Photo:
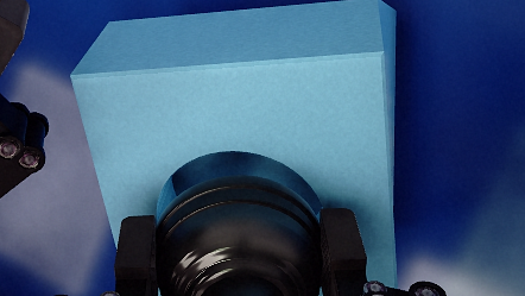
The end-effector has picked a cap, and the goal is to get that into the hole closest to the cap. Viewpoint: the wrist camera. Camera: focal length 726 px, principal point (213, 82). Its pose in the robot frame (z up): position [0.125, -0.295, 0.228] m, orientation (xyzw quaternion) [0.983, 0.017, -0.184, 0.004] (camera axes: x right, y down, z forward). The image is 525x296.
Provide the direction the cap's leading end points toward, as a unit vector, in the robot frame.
[-0.36, 0.43, -0.83]

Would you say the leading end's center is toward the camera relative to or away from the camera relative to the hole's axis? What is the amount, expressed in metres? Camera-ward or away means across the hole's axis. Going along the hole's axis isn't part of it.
0.000 m

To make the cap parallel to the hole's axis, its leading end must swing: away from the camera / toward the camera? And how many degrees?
Toward, 2°

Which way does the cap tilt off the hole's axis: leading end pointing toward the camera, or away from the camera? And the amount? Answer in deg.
Away, 2°

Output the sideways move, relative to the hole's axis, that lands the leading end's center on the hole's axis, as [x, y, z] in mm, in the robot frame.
[-0.3, 0.2, 0.1]

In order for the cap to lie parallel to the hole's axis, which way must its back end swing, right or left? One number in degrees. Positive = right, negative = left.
-10

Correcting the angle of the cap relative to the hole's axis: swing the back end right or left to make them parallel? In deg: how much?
Left, 10°

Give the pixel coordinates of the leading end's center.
(237, 244)

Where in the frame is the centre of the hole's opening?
(239, 223)

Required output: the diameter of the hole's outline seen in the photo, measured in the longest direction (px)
170 px

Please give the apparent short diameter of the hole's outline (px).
134 px

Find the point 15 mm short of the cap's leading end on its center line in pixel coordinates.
(240, 286)

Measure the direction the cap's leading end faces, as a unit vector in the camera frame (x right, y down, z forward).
[-0.02, -0.45, 0.89]

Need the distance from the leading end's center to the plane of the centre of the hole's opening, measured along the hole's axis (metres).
0.008 m

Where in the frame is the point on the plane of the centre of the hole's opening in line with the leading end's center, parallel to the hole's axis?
(241, 224)

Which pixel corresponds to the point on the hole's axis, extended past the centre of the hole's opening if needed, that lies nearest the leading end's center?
(235, 243)

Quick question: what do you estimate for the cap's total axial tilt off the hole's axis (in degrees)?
10°
